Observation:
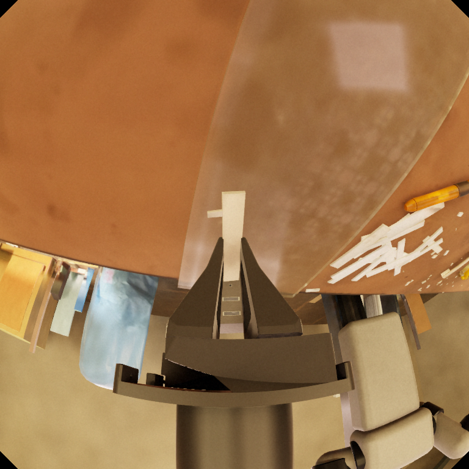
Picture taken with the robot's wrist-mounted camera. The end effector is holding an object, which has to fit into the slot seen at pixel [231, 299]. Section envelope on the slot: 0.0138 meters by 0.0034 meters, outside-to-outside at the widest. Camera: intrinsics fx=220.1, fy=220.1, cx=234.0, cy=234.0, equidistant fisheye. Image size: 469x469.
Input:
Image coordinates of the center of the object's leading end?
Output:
x=231, y=279
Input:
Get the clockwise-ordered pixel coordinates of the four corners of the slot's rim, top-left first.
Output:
x=223, y=297, x=238, y=297, x=238, y=300, x=223, y=300
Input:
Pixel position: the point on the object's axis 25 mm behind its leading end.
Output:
x=231, y=261
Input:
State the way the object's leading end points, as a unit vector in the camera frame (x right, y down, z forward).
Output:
[-0.02, 0.72, 0.70]
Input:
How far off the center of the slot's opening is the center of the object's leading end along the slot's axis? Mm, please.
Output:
26 mm
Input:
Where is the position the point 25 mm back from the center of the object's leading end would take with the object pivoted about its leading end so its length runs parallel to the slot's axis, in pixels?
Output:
x=231, y=263
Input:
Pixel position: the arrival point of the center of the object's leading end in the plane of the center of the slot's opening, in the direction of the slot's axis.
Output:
x=231, y=293
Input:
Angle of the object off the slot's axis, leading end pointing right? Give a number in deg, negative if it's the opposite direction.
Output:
0
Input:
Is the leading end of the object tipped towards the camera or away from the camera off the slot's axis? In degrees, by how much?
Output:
5 degrees towards
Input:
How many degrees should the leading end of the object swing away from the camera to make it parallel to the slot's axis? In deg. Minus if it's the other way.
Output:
5
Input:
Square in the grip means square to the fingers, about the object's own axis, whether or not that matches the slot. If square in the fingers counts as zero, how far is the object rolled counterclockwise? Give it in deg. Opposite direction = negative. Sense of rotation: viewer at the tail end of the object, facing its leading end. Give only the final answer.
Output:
6
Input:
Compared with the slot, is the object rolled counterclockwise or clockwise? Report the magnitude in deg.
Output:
5 degrees counterclockwise
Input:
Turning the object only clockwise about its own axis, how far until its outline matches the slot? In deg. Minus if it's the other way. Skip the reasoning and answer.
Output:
5
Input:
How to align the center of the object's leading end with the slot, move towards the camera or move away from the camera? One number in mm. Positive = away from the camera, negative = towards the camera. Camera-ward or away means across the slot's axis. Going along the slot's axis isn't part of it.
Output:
-6
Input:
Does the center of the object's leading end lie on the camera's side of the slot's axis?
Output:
no
